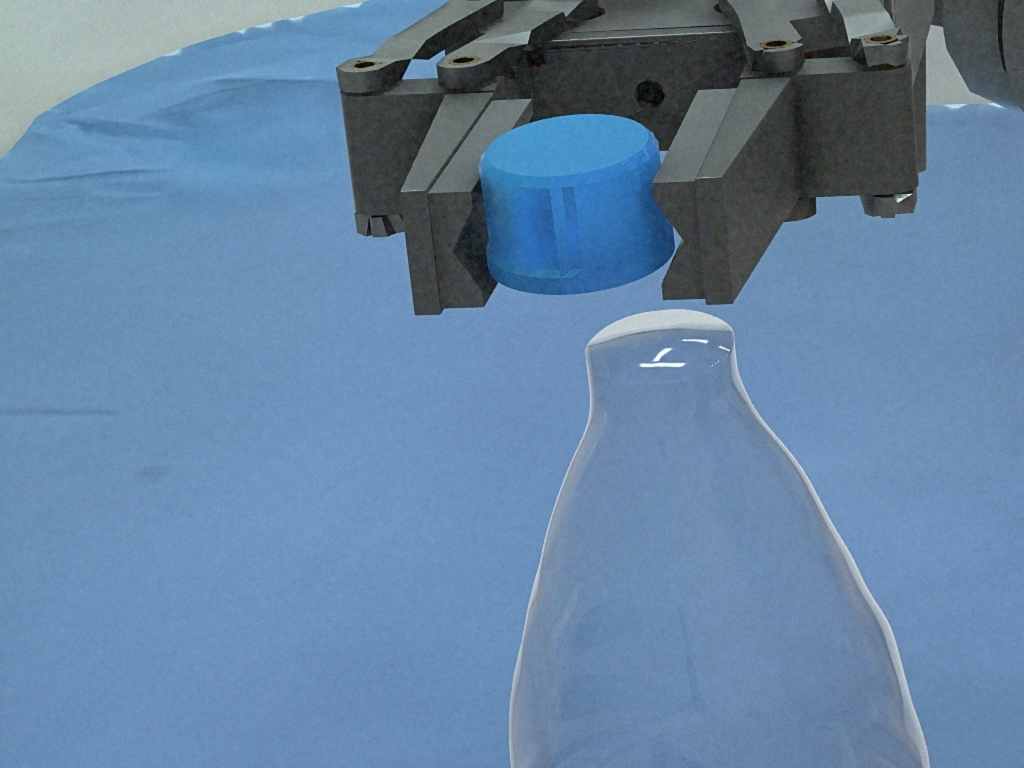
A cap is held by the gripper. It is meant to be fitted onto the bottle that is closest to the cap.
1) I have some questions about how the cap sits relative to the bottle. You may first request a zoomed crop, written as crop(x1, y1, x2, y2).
crop(320, 0, 830, 510)
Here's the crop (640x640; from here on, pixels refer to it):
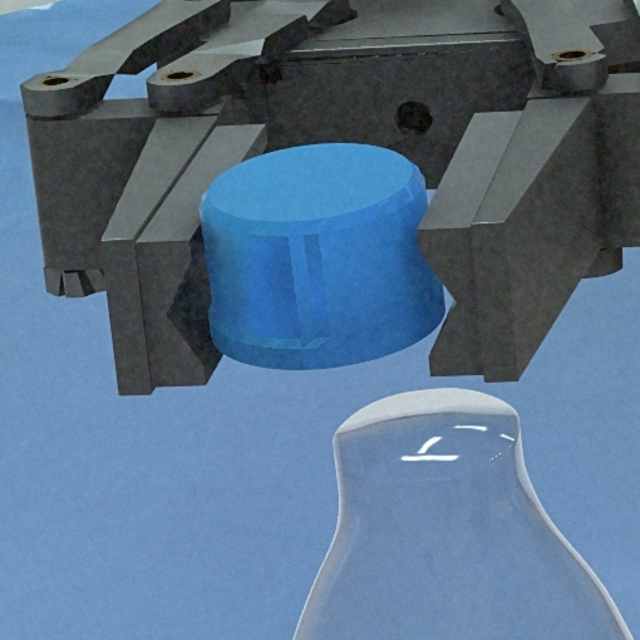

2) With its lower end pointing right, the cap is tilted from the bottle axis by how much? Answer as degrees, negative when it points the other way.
-0.8

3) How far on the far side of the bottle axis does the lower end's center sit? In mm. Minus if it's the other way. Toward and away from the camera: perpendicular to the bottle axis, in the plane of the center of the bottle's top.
8.4

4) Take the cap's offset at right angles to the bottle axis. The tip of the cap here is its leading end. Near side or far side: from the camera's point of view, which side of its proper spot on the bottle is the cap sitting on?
Far side

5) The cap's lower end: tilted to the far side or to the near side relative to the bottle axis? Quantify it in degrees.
3.1° to the near side

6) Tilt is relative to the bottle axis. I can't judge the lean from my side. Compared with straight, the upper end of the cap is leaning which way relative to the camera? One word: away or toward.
away
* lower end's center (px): (328, 321)
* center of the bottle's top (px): (425, 432)
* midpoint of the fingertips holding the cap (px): (311, 306)
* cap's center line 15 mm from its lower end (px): (315, 221)
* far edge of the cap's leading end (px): (323, 276)
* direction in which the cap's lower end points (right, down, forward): [0.13, 0.90, 0.42]
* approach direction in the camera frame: [0.14, 0.87, 0.47]

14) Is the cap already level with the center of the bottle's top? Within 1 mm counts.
no
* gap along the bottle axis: 14.9 mm
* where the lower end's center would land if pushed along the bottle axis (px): (341, 415)
